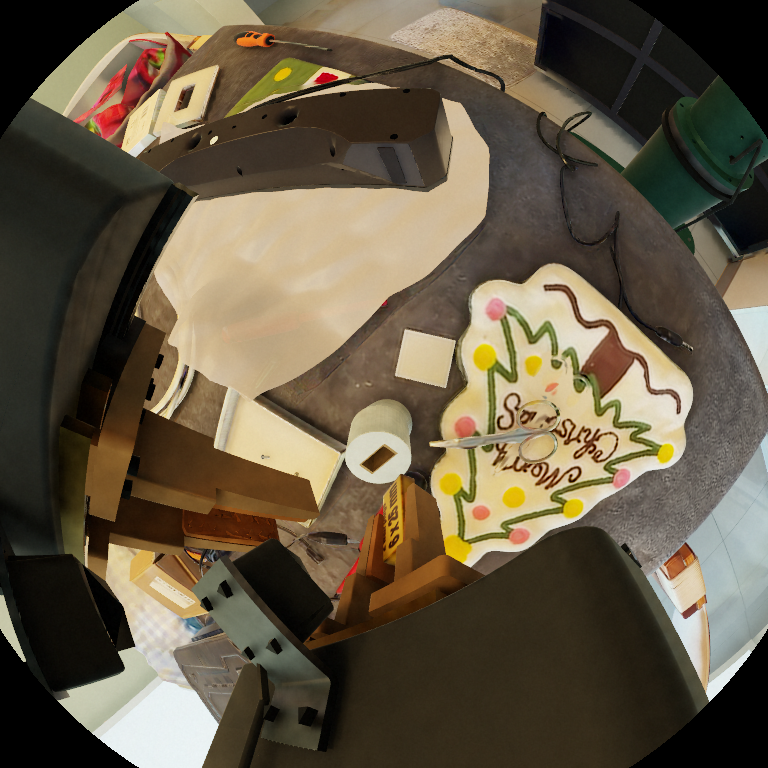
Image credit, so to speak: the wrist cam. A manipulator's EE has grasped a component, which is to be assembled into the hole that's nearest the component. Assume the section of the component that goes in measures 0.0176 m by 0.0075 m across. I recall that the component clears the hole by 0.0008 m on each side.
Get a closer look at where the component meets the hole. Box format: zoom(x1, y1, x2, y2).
zoom(300, 400, 470, 570)
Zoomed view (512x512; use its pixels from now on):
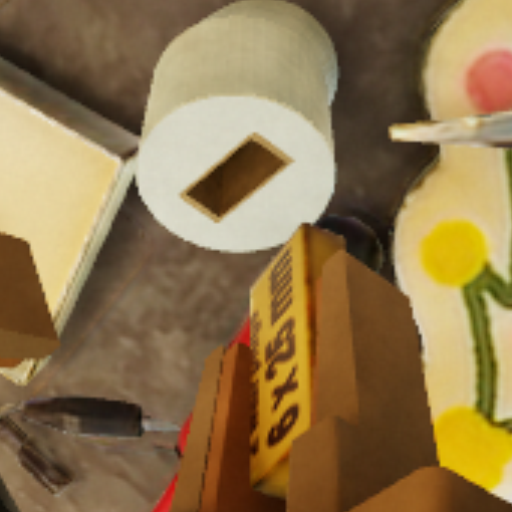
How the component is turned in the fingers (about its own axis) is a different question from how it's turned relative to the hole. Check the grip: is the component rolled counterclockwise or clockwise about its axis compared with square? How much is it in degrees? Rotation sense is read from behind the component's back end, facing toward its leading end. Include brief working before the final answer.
Across its leading end, its midline runs from [275, 251] to [314, 268]
Square in the fingers, that would run from [278, 249] to [312, 270]
So it's rolled about 11° counterclockwise
=> counterclockwise, 11 deg
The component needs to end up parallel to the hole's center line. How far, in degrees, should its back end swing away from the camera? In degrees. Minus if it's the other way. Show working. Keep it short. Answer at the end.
If it were straight, the component would be seen about 42° from end-on
It's seen about 43° from end-on
Its back end leans 43 - 42 = 1° away from the camera, so its leading end points towards the camera
=> -1
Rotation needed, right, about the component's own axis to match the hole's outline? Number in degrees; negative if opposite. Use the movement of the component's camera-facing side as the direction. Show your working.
Across its leading end, its midline runs from [275, 251] to [314, 268]
Matched to the hole, that would run from [279, 248] to [311, 271]
So it's rolled about 14° left
=> 14
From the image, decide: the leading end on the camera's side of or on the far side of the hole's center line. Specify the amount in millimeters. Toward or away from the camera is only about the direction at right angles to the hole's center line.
camera's side, 8.4 mm
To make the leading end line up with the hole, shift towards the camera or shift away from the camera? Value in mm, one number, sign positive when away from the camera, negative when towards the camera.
8.4
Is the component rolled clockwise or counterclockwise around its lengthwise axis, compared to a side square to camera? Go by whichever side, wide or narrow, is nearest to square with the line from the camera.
clockwise
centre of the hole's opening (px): [235, 178]
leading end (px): [295, 259]
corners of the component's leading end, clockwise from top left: [304, 215], [344, 232], [287, 300], [248, 285]
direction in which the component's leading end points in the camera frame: [0.02, -0.40, 0.91]
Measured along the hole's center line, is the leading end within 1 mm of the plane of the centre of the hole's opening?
no
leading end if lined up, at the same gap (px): [228, 296]
